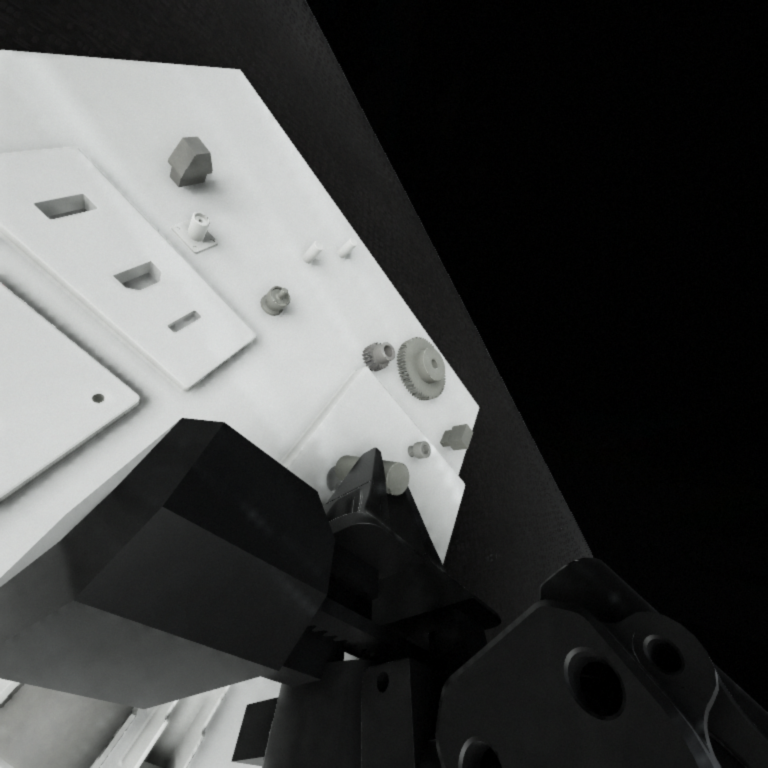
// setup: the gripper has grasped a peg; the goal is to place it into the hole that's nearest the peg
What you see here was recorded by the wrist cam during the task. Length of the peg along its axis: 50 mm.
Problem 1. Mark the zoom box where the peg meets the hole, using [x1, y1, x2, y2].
[300, 400, 420, 520]
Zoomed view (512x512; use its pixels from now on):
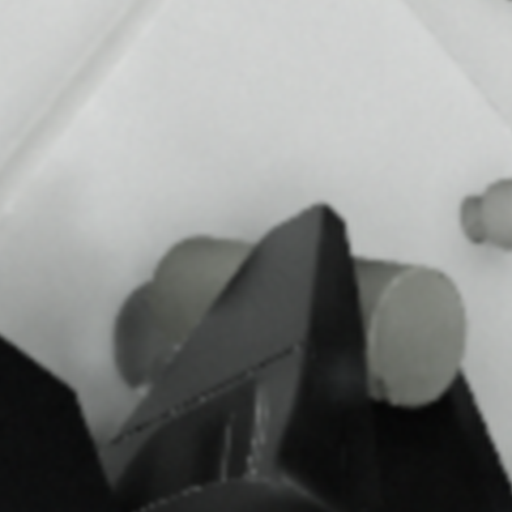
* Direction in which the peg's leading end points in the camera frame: [-0.65, 0.11, 0.75]

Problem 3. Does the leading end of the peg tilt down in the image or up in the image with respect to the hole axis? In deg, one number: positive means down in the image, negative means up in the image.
-9

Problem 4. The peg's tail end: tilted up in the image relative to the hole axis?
No
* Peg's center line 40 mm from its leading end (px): [369, 325]
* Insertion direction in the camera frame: [-0.67, 0.25, 0.70]
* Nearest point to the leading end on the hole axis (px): [174, 337]
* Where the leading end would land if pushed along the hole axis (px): [183, 291]

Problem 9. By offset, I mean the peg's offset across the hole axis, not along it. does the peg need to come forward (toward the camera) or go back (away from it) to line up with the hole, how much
forward, 4 mm

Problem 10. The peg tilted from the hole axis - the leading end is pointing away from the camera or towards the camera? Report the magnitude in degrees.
Away, 2°
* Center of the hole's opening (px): [163, 338]
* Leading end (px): [194, 290]
